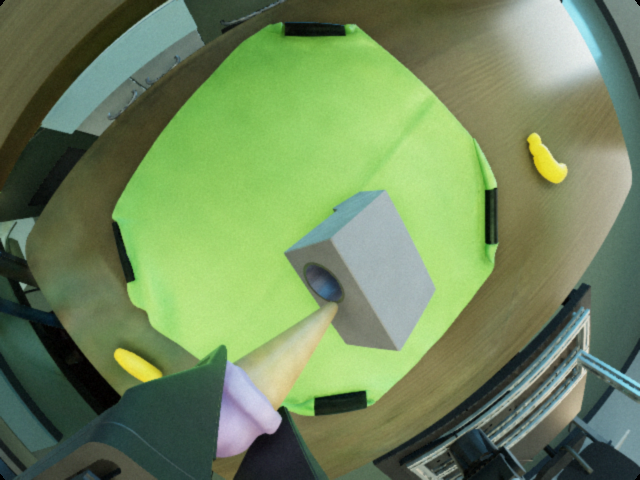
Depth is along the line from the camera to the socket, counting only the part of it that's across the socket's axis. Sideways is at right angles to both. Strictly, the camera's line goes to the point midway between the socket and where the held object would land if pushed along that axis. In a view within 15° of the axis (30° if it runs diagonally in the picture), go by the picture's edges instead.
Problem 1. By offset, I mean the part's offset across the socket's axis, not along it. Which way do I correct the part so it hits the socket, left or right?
left
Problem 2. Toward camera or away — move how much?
2.2 mm toward the camera.
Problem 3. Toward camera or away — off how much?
2.2 mm away from the camera.
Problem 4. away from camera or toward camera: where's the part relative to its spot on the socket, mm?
away from camera, 2.2 mm
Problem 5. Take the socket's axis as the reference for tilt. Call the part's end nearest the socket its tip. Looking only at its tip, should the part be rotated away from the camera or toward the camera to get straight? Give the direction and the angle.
Away from the camera, 6°
